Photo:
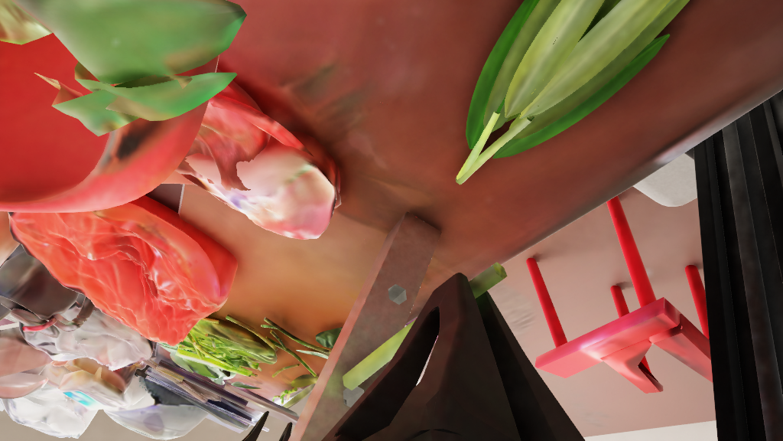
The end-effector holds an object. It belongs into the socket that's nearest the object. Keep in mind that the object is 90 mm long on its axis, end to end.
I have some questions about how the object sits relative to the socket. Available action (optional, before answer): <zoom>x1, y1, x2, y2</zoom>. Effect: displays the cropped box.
<zoom>280, 330, 380, 430</zoom>
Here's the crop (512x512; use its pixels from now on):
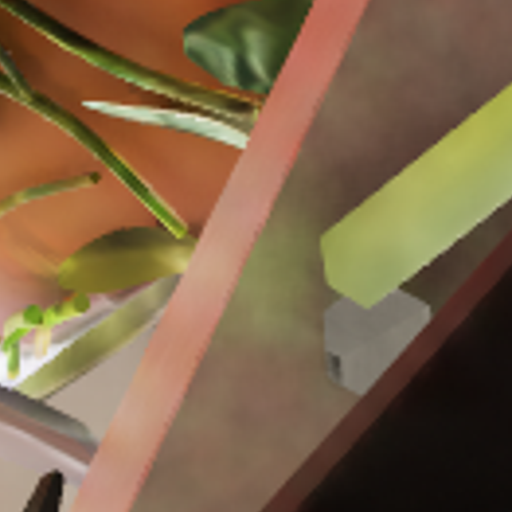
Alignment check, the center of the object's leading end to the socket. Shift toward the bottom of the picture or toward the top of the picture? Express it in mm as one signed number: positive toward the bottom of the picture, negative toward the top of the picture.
4.8
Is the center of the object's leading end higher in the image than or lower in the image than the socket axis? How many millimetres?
higher, 4.8 mm
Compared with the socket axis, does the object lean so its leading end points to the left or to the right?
left
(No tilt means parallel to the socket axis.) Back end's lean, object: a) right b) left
a
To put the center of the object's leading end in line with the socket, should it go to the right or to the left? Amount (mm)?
right, 4.2 mm
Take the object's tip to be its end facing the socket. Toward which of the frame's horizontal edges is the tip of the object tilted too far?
Toward the bottom edge
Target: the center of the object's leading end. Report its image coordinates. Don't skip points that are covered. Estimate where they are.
(358, 262)
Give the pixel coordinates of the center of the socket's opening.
(379, 341)
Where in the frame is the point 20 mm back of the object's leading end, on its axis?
(493, 162)
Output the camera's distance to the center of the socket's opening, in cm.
22.3 cm
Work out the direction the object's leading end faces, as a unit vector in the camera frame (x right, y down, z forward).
[-0.58, 0.58, 0.57]
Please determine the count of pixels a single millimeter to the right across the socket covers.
11.3
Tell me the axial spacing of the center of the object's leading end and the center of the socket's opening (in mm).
6.6 mm
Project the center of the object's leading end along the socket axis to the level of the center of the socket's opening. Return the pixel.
(334, 278)
